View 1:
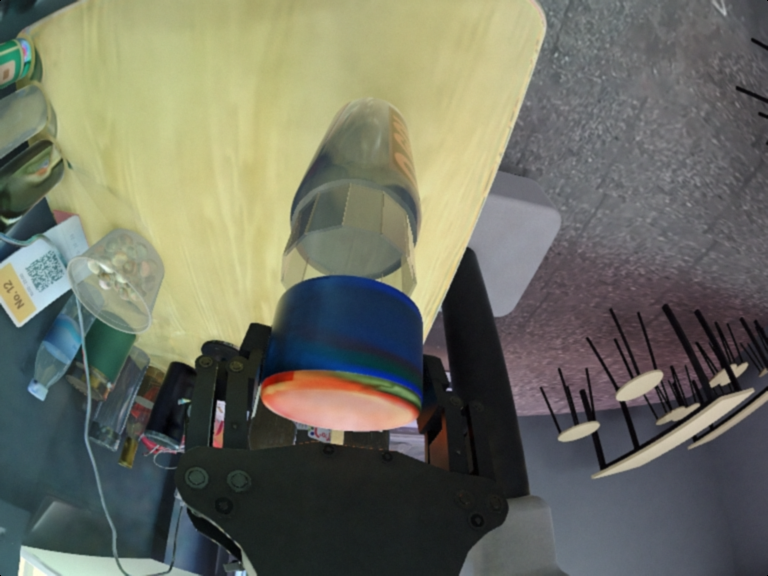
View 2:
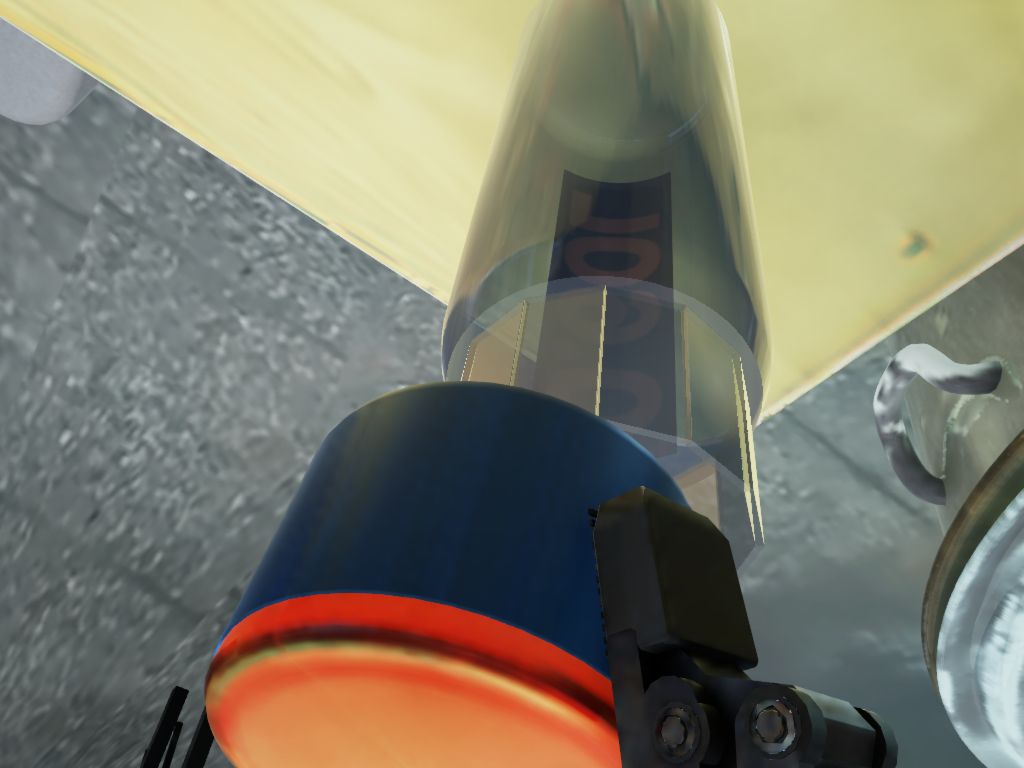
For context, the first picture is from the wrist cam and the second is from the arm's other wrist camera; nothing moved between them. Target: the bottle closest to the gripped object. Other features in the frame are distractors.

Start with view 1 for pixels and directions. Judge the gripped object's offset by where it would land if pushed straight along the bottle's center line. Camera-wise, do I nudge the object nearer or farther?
nearer
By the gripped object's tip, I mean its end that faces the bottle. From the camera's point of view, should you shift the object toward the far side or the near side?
The near side
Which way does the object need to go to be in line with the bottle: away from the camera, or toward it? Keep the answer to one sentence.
It needs to go toward the camera.
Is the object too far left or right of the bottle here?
right
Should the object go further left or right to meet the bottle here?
left
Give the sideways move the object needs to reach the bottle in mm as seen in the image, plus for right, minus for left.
-2.4 mm
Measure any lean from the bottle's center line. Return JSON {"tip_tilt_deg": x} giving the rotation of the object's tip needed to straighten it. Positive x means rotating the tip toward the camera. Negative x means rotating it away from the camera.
{"tip_tilt_deg": -7}
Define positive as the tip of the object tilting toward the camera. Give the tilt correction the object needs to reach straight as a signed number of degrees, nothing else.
-7
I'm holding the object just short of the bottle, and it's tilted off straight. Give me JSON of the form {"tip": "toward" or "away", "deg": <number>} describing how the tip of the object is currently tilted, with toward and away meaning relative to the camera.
{"tip": "toward", "deg": 7}
